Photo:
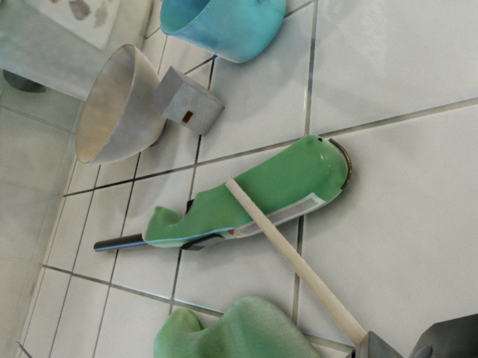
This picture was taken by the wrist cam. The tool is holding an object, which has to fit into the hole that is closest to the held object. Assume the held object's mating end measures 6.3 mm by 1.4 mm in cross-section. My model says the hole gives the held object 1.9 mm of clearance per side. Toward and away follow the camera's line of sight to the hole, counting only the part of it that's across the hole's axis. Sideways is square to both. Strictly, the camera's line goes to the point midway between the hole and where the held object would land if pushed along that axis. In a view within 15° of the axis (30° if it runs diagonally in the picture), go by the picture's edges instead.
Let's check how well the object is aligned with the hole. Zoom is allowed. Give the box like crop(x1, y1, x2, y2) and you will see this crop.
crop(160, 70, 320, 230)
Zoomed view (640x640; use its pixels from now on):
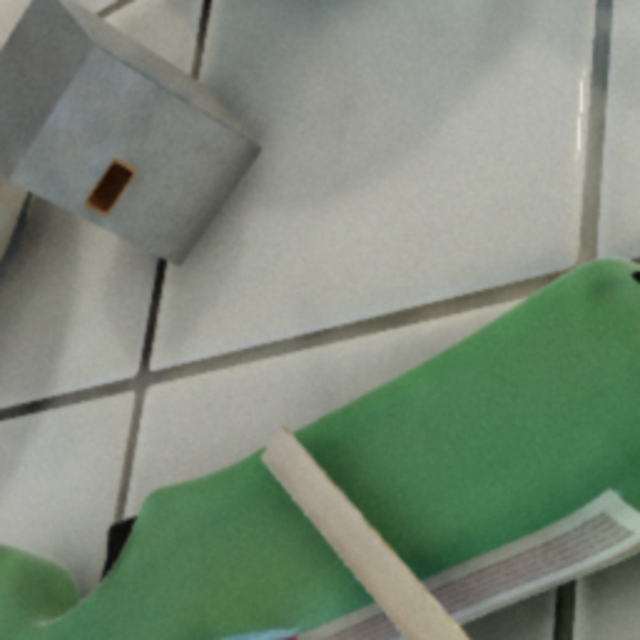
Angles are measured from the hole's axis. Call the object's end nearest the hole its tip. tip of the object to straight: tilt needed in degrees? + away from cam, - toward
-6.0°
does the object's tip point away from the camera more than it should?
yes
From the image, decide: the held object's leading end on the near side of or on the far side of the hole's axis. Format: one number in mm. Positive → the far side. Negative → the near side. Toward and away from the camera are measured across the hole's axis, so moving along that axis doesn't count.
0
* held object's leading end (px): [273, 443]
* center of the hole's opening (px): [110, 187]
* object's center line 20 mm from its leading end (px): [330, 511]
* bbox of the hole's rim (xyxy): [86, 161, 134, 212]
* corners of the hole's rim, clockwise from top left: [113, 161], [134, 172], [107, 212], [86, 202]
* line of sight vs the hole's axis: 31.7 degrees
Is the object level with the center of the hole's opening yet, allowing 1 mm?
no
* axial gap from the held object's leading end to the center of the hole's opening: 87 mm
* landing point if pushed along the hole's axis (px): [102, 193]
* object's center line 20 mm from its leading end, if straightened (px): [328, 524]
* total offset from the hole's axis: 2 mm
